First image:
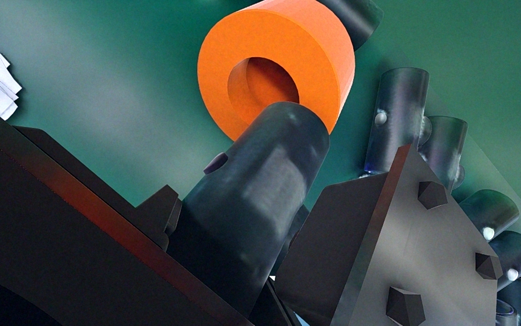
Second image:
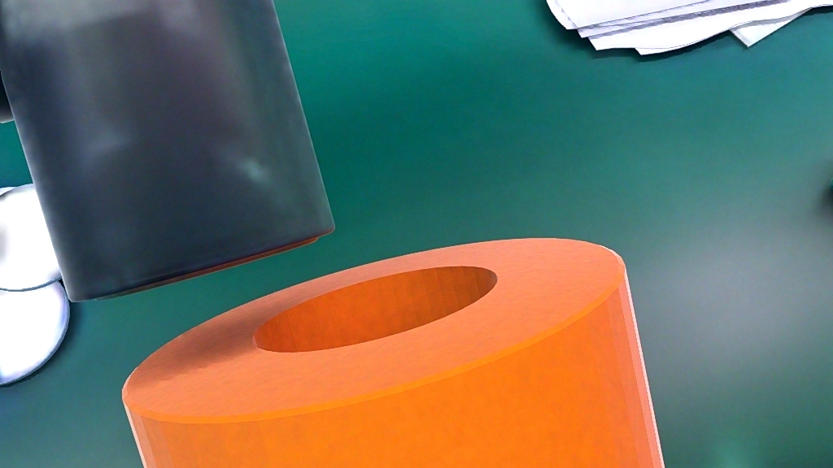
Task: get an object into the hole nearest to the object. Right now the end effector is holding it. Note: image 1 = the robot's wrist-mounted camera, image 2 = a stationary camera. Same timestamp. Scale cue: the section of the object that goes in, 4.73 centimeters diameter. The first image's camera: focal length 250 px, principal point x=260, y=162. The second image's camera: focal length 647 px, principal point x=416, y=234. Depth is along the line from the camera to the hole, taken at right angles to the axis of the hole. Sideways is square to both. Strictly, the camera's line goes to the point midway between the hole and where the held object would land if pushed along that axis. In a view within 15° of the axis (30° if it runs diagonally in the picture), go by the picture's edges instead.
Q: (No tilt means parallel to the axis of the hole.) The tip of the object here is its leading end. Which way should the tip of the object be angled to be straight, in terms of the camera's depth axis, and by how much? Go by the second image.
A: Away from the camera, 5°
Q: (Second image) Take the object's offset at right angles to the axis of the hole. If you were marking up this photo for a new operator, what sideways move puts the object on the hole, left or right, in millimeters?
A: Right, 29 mm
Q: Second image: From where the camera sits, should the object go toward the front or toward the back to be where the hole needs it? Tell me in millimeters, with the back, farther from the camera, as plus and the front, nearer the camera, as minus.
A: +11 mm
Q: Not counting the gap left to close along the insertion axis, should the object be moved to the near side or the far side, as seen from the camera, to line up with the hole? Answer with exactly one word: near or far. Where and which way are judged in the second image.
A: far
